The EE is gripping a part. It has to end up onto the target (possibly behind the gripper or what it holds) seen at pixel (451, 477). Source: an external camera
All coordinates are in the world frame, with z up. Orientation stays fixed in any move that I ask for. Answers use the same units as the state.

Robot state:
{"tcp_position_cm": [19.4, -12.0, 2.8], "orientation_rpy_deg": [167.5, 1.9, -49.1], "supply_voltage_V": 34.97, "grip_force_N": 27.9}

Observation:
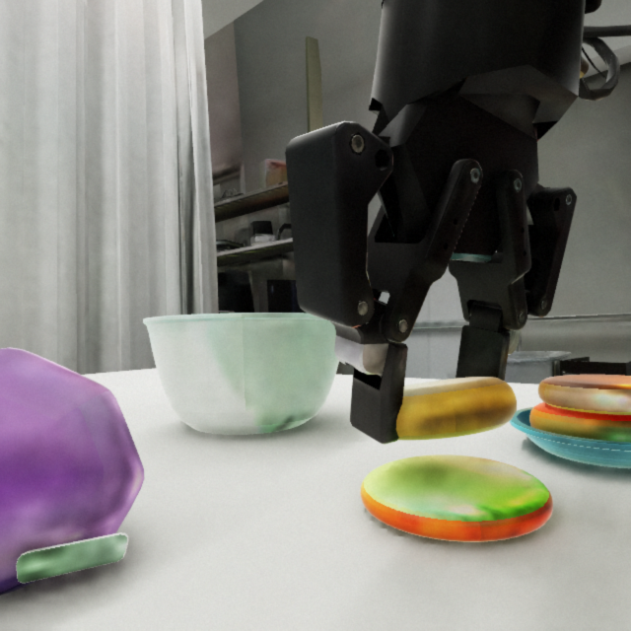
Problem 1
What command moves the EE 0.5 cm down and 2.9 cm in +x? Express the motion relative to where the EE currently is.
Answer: [2.9, 0.0, -0.5]
